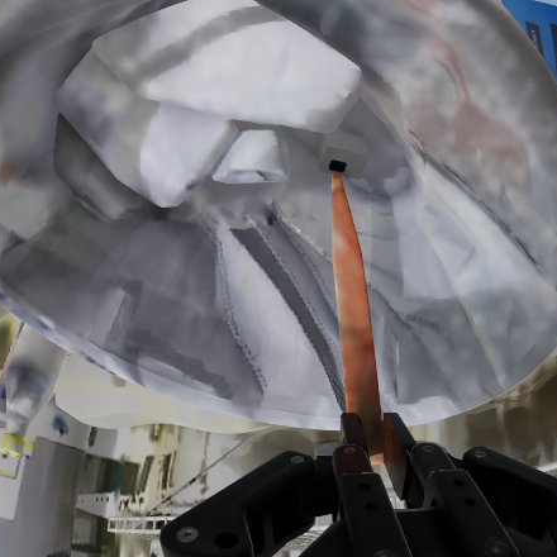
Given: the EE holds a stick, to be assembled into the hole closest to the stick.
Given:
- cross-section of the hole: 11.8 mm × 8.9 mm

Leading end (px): [335, 175]
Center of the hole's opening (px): [337, 166]
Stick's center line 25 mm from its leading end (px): [338, 195]
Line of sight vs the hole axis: 28°
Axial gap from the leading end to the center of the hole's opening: 15.0 mm
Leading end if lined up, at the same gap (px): [338, 175]
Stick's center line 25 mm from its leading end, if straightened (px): [338, 192]
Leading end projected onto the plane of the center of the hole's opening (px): [334, 166]
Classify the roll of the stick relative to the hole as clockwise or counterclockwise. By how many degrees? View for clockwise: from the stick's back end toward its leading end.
Unclear from this view: somewhere between 2° clockwise and 27° counterclockwise. A closer look or another angle would help.
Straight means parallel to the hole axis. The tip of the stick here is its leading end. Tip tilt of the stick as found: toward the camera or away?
As found, the tip is tilted 7° toward the camera.
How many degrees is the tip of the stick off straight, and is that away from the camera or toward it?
7°, toward the camera
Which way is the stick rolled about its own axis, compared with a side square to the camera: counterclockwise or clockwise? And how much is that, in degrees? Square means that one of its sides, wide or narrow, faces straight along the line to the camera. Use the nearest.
Can't tell exactly from this view: probably between 16° clockwise and 12° counterclockwise. A closer look or another angle would help.
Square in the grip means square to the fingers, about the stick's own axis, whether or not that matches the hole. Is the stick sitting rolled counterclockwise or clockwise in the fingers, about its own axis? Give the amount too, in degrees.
Unclear from this view: probably between 18° clockwise and 11° counterclockwise. A closer look or another angle would help.
